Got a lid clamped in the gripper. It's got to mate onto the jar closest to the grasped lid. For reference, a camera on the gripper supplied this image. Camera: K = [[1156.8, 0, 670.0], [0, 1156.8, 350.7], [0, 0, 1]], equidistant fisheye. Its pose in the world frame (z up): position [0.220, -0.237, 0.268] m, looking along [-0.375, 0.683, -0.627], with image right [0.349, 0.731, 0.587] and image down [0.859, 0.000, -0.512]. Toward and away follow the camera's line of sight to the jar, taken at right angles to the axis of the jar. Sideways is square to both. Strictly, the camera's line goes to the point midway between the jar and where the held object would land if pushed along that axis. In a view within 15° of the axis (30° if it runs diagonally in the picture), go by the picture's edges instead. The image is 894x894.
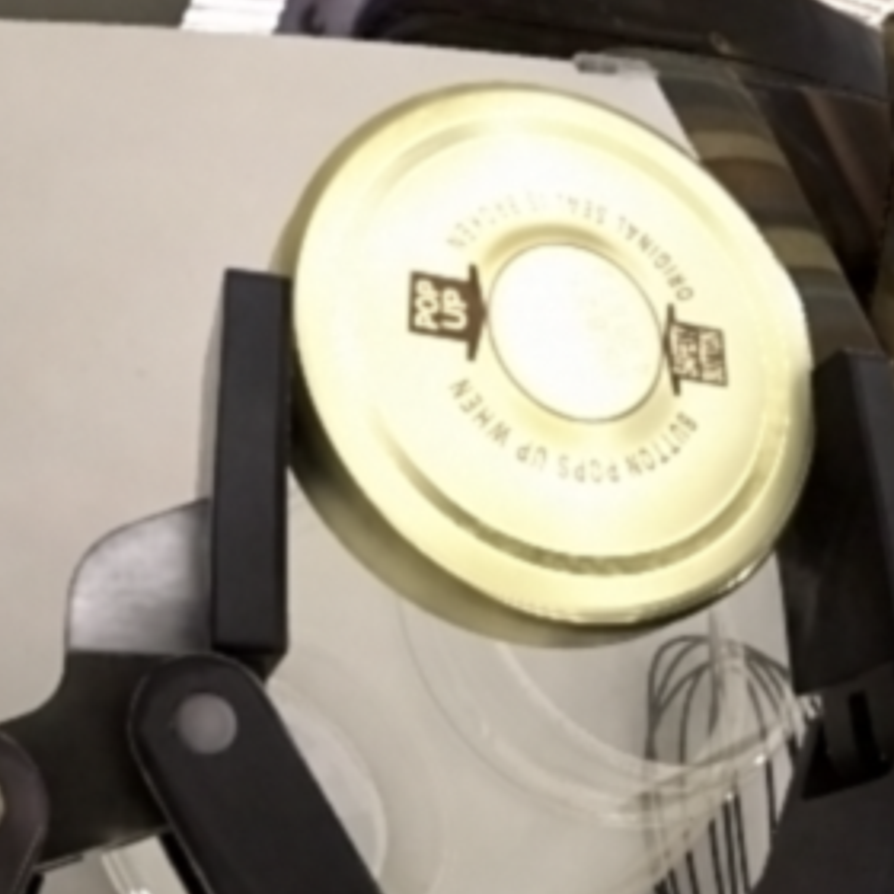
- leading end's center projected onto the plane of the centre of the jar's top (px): [486, 418]
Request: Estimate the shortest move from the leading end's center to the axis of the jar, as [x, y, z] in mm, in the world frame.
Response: [22.2, 18.3, 0.0]
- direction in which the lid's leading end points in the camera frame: [-0.50, 0.39, 0.77]
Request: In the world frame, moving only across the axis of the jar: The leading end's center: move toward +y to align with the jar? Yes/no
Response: yes
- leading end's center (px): [541, 363]
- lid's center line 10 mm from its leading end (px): [579, 328]
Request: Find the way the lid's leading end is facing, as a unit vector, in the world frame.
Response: [-0.13, 0.16, -0.98]
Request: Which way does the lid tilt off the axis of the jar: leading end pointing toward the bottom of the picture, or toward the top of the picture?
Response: up
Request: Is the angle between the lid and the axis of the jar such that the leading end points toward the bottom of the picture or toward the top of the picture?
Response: up
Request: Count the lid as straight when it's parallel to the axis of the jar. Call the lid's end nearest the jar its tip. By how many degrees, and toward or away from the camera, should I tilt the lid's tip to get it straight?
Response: 12 degrees, toward the camera.
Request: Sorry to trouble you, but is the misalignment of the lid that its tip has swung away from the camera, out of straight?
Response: Yes
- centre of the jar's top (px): [657, 566]
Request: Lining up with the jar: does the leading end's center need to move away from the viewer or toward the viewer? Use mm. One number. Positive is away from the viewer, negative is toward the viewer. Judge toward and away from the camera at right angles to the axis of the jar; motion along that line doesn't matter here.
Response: 6.8
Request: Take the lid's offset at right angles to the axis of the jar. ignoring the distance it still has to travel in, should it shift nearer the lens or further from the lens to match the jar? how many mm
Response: further from the lens, 6.8 mm
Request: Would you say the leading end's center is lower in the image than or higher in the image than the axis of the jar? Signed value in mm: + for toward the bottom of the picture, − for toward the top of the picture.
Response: -28.0
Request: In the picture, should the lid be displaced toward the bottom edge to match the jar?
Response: Yes
